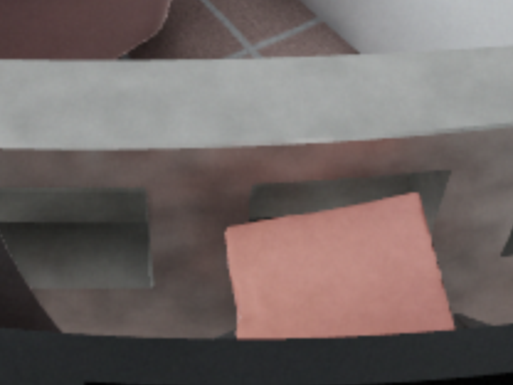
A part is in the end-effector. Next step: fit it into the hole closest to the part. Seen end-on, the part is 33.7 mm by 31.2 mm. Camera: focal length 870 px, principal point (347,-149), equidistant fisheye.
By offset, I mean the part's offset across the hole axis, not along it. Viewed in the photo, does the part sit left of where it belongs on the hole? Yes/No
Yes
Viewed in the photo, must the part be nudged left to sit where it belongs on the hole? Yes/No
No
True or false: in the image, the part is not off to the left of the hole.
False
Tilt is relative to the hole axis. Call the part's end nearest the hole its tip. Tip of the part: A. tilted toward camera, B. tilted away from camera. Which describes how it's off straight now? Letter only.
A
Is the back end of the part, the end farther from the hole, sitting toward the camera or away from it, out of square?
Away from it
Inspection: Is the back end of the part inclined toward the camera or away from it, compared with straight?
The back end is inclined 5° away from the camera.
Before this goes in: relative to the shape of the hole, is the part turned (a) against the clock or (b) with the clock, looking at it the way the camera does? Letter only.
a
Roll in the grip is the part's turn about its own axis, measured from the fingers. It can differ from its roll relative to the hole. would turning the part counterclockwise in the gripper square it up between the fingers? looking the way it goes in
no
